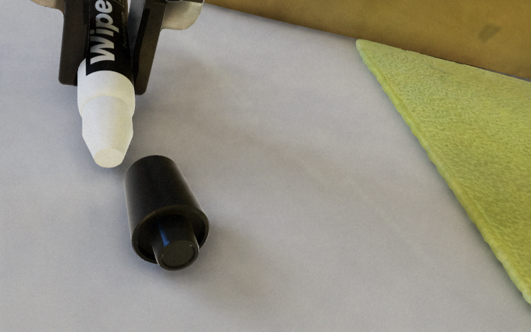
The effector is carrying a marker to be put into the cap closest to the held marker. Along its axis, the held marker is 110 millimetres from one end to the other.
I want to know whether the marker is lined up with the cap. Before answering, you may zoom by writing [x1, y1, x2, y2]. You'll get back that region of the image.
[0, 0, 250, 250]
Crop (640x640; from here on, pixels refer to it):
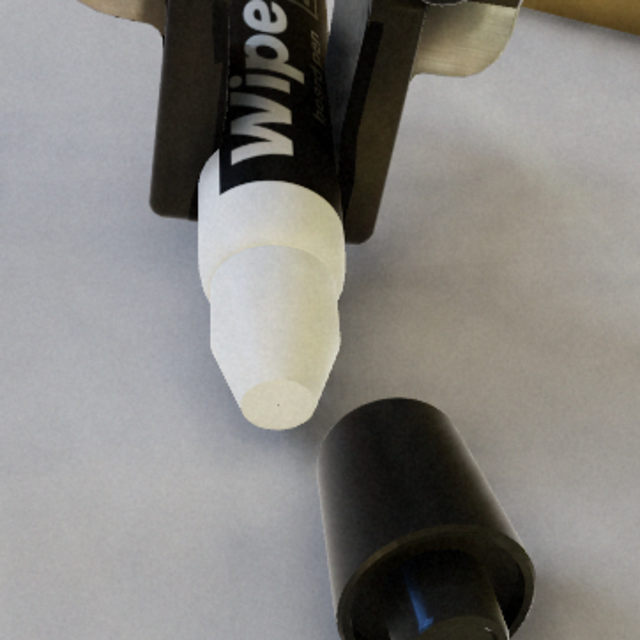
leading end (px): (278, 405)
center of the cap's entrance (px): (389, 457)
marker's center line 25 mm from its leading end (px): (273, 255)
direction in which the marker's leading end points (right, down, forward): [0.20, 0.73, -0.65]
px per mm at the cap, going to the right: 9.6
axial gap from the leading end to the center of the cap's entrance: 13.2 mm
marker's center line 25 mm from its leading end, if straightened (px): (249, 289)
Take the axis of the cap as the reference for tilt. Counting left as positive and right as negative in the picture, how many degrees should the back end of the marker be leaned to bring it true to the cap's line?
9°
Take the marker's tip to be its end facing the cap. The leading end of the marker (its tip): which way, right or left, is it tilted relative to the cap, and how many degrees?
Left, 9°
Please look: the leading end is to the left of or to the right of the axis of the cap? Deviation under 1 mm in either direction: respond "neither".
left
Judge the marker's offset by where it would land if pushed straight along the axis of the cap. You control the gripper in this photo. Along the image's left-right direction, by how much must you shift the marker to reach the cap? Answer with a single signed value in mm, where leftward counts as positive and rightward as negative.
-9.7 mm
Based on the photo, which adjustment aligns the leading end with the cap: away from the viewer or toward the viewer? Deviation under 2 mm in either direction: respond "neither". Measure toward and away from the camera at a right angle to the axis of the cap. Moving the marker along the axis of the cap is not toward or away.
neither
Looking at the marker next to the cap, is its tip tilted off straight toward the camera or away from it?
Its tip is tilted off away from the camera.
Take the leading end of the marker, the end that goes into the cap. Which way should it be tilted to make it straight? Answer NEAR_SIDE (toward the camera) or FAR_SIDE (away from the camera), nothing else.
NEAR_SIDE
